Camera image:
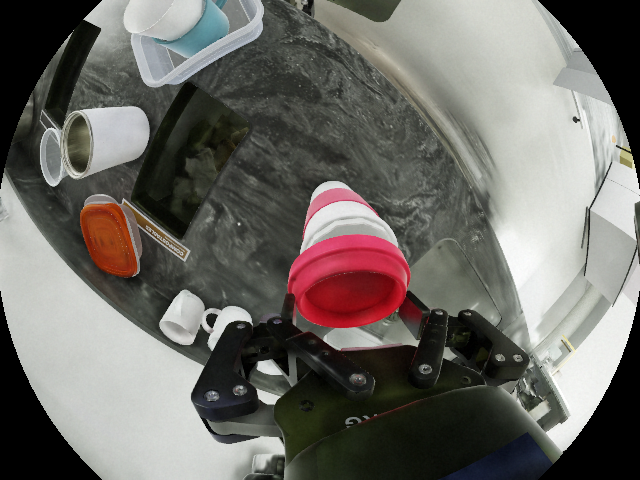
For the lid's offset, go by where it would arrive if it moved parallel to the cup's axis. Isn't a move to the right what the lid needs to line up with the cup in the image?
Yes
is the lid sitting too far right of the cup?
no
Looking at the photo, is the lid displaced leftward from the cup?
Yes
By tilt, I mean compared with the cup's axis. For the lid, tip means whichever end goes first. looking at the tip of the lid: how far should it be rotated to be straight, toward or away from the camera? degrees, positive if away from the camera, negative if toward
+13°
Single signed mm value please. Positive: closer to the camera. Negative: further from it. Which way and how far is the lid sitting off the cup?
4.9
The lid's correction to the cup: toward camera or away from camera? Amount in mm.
Away from camera, 4.9 mm.
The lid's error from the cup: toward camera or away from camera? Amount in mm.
Toward camera, 4.9 mm.
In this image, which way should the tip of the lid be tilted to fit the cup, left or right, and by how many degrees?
Left, 5 degrees
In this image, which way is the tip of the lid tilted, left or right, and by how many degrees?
Right, 5 degrees
